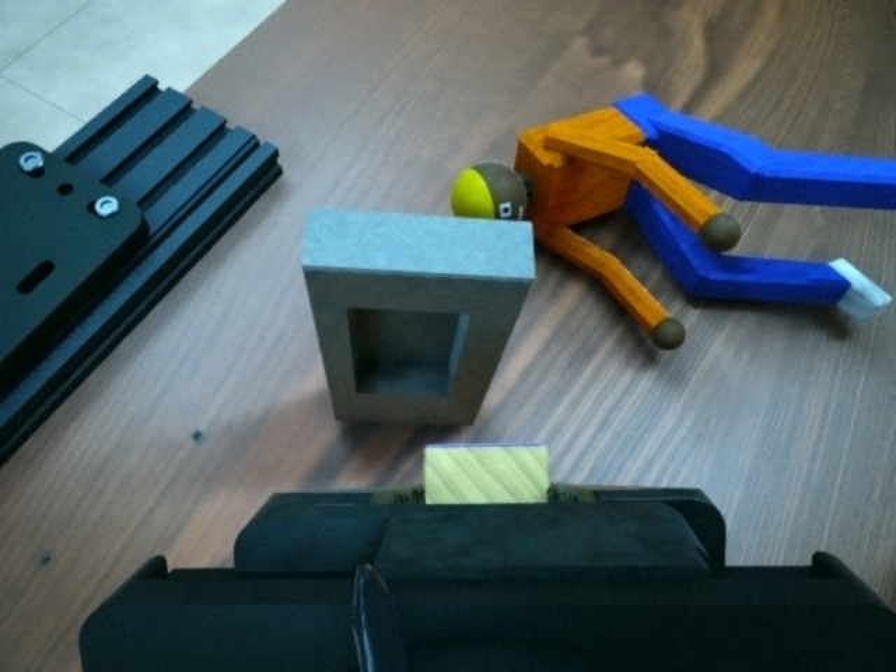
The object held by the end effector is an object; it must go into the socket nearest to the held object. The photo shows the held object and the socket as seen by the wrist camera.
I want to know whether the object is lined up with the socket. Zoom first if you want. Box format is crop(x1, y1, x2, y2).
crop(240, 150, 750, 660)
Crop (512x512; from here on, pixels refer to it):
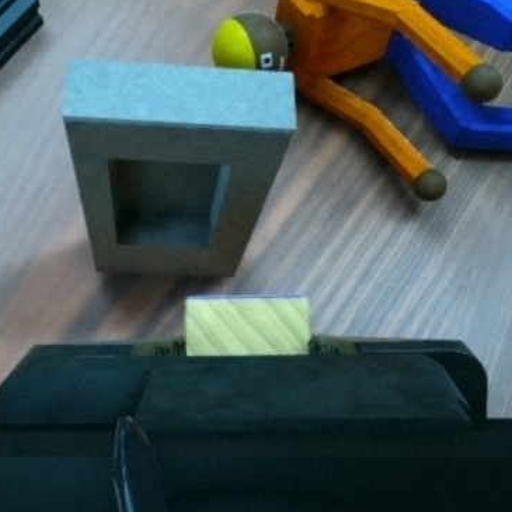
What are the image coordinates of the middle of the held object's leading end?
(249, 323)
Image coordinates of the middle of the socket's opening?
(166, 210)
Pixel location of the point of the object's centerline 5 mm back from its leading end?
(249, 340)
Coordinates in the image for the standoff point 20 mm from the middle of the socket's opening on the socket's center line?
(163, 272)
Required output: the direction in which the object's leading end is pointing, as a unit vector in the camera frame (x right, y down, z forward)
[0.00, -0.91, 0.42]
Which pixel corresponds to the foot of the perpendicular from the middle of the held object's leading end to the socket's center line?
(161, 315)
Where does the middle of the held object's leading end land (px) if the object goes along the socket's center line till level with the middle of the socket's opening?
(247, 221)
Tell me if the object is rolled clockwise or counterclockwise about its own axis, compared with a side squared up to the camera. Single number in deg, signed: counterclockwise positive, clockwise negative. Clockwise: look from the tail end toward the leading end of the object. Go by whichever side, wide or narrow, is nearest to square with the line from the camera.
1
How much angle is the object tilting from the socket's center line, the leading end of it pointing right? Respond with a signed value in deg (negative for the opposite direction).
0
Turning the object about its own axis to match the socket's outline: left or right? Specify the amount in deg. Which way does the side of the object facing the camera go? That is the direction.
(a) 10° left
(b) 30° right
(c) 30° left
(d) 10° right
d
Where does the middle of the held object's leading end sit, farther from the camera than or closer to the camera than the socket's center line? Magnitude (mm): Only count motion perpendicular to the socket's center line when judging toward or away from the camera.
Farther, 7.9 mm
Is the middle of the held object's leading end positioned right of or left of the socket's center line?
Right
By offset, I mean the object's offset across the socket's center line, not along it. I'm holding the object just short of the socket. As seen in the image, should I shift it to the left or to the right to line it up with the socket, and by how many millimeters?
To the left, 25.6 mm
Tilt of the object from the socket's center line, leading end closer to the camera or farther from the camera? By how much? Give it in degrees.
Closer, 1°
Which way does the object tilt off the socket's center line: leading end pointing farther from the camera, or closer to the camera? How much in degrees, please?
Closer, 1°
